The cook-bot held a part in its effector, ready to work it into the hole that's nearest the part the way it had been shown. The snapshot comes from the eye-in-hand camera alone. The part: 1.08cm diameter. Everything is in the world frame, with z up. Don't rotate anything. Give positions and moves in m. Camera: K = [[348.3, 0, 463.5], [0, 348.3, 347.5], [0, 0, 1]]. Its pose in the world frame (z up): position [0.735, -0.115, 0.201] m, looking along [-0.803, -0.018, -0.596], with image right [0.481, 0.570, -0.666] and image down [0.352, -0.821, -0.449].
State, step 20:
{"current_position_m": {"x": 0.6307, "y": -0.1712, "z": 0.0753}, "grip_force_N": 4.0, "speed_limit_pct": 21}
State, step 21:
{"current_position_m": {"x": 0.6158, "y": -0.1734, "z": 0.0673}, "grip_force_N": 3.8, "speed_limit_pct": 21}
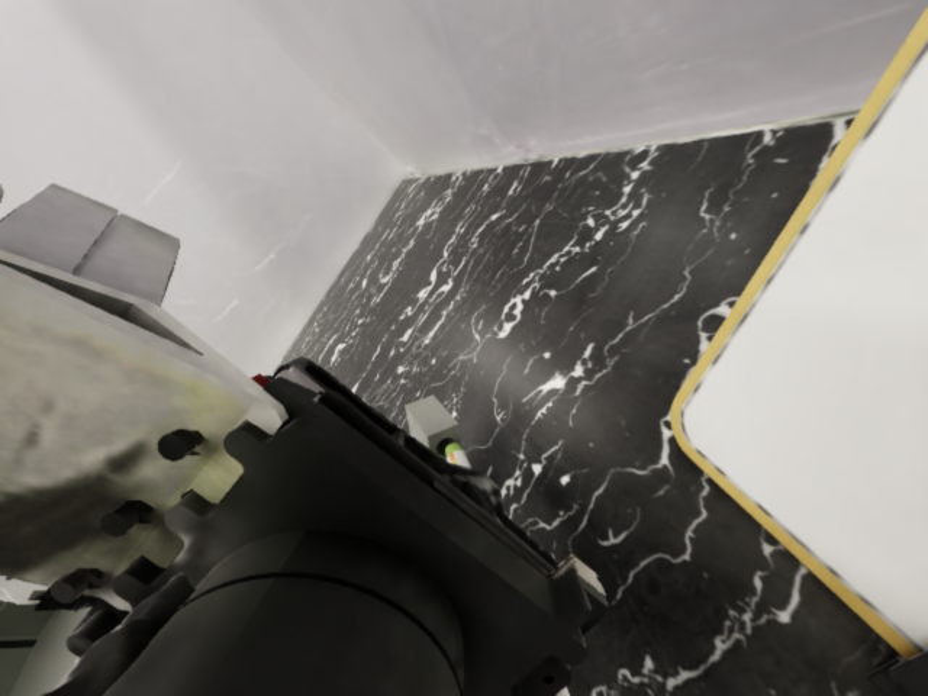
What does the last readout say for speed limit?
21%

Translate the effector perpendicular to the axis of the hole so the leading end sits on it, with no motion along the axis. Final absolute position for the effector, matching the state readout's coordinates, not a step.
{"x": 0.6158, "y": -0.1750, "z": 0.0696}

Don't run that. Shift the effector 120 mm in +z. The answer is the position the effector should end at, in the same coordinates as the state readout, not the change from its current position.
{"x": 0.6158, "y": -0.1734, "z": 0.1873}
